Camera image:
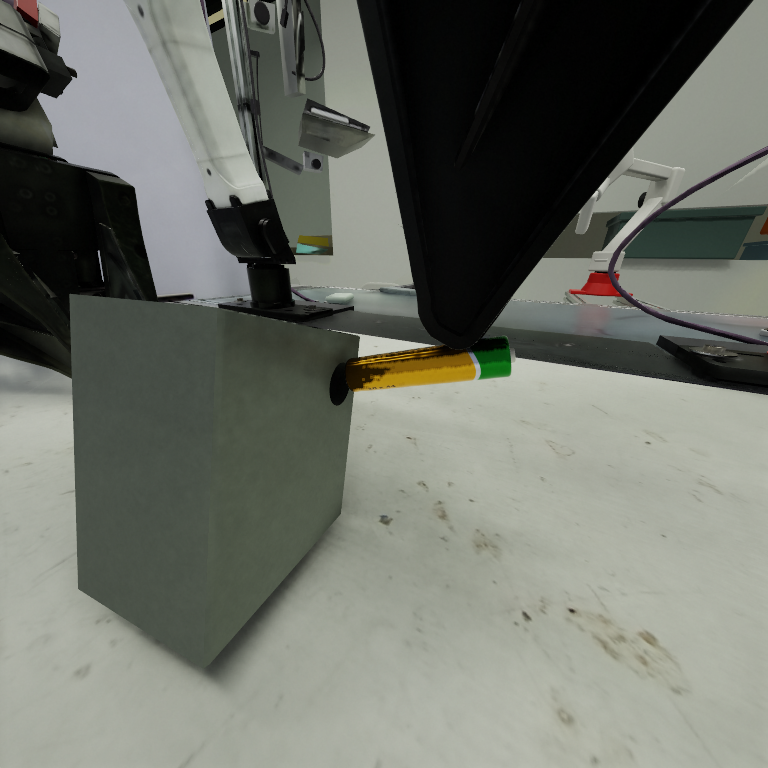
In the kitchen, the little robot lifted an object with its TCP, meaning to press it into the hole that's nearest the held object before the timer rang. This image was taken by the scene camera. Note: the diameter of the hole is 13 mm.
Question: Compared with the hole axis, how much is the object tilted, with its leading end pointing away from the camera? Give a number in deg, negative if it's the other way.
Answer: +4
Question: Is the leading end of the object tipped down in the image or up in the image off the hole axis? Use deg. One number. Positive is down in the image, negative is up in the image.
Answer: +14
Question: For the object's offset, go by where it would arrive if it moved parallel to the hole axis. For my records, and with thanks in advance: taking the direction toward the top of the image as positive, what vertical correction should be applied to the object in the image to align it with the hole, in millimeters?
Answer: -3 mm
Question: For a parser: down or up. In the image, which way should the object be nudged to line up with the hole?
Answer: down
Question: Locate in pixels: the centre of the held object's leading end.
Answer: [352, 375]
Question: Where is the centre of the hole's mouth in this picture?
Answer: [340, 384]
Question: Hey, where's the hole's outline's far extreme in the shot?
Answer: [349, 385]
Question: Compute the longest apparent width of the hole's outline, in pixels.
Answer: 44 px
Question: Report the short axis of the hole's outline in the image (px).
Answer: 20 px
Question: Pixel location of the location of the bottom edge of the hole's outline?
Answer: [337, 405]
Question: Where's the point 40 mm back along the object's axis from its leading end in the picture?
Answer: [496, 357]
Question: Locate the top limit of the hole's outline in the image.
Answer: [344, 362]
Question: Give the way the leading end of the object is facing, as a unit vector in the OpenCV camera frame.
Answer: [-0.93, 0.10, 0.36]
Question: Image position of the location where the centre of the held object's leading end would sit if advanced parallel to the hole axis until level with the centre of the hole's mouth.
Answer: [343, 374]
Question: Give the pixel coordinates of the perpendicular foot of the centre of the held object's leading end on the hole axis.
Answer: [349, 385]
